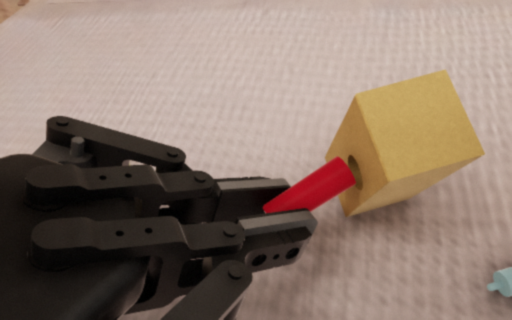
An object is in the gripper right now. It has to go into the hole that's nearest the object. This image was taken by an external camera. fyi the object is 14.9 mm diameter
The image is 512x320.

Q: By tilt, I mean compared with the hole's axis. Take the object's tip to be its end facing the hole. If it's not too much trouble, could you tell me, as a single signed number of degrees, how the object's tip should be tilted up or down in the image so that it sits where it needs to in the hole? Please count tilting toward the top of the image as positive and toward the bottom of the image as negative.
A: -17°
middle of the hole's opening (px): [355, 172]
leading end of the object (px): [345, 170]
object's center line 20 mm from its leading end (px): [308, 194]
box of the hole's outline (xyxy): [347, 155, 362, 190]
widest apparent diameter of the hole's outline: 37 px
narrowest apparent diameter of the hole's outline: 11 px
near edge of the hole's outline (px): [360, 171]
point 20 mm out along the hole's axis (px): [312, 184]
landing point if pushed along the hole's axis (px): [354, 168]
